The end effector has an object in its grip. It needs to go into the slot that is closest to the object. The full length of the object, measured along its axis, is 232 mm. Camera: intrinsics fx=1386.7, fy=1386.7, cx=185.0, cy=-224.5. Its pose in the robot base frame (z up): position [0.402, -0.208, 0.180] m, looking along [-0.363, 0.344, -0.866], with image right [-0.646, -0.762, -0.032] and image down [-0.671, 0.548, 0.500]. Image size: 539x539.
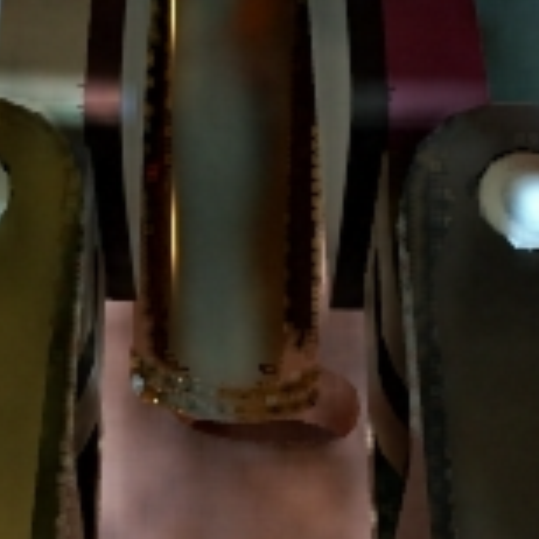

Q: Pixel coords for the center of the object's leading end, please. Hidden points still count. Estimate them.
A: [224, 390]
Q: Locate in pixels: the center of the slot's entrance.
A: [264, 399]
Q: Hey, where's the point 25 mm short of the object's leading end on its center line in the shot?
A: [226, 262]
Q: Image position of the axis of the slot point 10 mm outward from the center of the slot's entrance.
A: [264, 371]
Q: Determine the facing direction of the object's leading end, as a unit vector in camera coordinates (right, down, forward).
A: [0.01, 0.79, 0.61]
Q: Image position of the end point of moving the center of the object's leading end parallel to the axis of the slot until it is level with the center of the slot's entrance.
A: [226, 419]
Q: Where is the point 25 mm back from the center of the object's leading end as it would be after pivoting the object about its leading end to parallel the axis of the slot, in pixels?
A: [221, 309]
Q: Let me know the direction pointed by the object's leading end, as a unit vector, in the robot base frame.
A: [-0.76, 0.64, -0.13]
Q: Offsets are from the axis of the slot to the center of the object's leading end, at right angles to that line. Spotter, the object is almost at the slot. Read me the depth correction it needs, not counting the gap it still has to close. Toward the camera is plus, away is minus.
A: -2.3 mm
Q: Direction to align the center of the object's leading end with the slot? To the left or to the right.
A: Right
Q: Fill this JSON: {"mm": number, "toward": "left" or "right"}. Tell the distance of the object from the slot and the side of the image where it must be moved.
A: {"mm": 4.6, "toward": "right"}
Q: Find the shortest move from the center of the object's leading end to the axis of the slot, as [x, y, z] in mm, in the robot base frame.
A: [-2.3, -4.0, -2.2]
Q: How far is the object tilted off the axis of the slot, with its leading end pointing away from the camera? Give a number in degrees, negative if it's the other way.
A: -11
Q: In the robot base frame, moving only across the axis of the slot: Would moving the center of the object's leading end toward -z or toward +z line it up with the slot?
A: -z
